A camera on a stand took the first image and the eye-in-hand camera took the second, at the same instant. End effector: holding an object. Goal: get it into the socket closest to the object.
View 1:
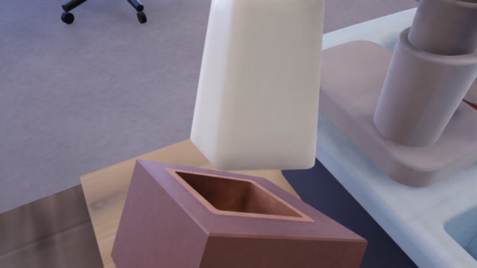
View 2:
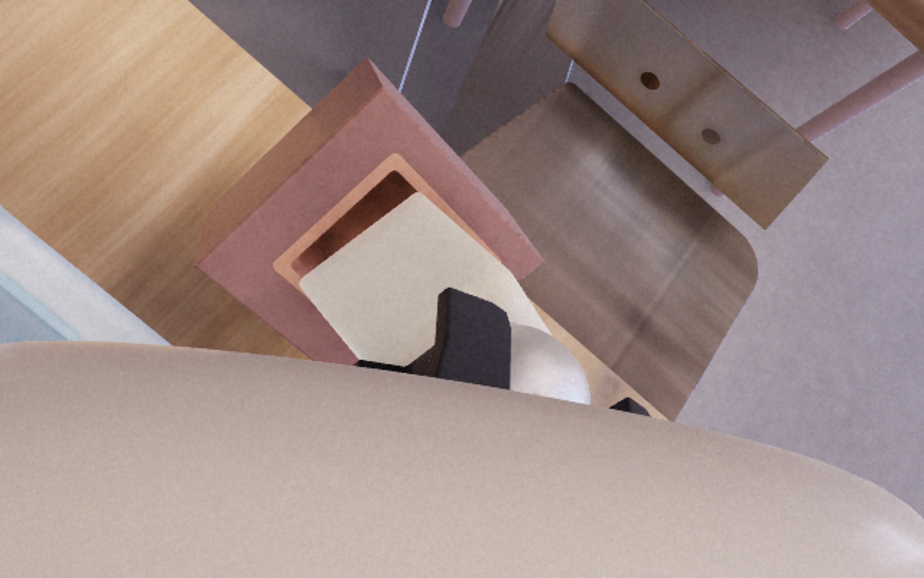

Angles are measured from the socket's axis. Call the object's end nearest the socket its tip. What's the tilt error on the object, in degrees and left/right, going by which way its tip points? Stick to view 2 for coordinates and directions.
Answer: 11° left

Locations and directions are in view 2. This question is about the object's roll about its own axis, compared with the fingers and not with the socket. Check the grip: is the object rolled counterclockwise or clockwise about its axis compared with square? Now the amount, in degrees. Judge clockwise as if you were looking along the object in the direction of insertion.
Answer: Clockwise, 18°

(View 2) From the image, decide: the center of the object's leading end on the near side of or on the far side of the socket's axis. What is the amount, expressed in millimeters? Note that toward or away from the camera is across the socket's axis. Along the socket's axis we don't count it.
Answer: 0 mm

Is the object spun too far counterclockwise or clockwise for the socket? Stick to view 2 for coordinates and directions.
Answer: Clockwise

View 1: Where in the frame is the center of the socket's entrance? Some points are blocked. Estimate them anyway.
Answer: x=236, y=193

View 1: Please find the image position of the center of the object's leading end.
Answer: x=247, y=155

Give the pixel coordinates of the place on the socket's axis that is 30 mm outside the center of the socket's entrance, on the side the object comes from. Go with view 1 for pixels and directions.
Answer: x=260, y=116

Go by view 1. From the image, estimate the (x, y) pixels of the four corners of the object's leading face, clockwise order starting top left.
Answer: x=189, y=142, x=270, y=143, x=314, y=170, x=216, y=173

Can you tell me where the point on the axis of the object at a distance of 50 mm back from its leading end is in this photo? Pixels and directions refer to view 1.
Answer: x=264, y=14

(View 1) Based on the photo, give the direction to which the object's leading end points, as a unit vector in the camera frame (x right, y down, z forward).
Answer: [-0.10, 0.97, 0.22]

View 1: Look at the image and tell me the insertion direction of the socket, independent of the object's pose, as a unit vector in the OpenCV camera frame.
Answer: [-0.28, 0.95, 0.11]

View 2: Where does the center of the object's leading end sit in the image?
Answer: x=398, y=289

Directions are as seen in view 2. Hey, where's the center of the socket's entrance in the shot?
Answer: x=390, y=264

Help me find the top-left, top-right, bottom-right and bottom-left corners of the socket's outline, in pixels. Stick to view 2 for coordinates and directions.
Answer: x=288, y=265, x=394, y=167, x=487, y=263, x=387, y=351

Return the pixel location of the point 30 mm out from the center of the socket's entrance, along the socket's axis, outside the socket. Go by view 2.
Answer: x=405, y=318

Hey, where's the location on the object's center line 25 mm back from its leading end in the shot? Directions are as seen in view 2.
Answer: x=430, y=322

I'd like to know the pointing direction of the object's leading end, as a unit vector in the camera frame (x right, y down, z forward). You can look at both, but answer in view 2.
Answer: [-0.35, -0.28, 0.89]

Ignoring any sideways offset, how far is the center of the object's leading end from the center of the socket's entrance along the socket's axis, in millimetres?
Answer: 15 mm

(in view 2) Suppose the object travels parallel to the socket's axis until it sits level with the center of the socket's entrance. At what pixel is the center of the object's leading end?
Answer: x=391, y=265

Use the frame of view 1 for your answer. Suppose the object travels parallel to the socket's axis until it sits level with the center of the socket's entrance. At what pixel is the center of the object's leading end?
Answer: x=236, y=193
